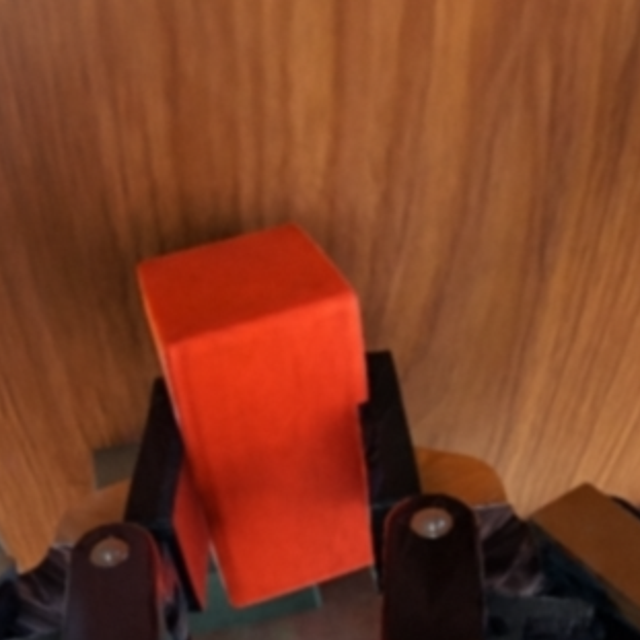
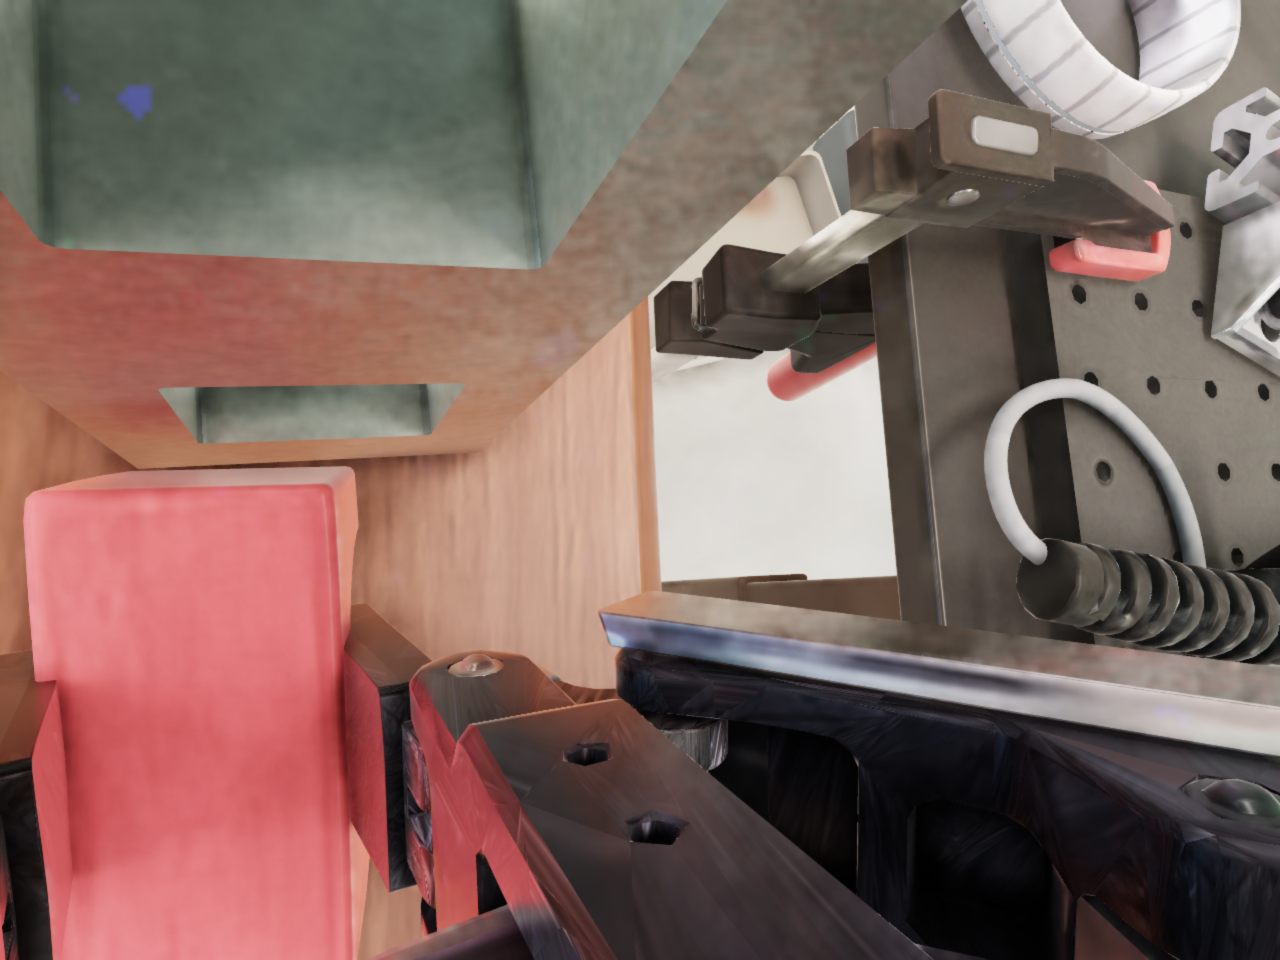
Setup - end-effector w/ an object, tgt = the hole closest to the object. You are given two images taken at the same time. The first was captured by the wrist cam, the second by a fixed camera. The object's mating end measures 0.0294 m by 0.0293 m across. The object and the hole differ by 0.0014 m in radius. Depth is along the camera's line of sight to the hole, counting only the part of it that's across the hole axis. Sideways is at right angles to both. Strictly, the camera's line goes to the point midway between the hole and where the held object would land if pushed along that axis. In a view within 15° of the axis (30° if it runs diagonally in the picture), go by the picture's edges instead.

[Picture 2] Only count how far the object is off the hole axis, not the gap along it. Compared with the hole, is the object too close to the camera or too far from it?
Too close

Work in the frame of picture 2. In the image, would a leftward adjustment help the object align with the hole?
No

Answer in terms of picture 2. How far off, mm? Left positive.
12.1 mm

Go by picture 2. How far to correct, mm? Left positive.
-12.1 mm

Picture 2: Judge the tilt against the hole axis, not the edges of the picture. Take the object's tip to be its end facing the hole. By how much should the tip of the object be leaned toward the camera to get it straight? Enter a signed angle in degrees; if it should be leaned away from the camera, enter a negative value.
-13°

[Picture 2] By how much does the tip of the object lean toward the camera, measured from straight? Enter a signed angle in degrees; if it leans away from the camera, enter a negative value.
13°

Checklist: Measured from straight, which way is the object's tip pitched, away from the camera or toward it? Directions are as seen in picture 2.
The tip is pitched 13° toward the camera.
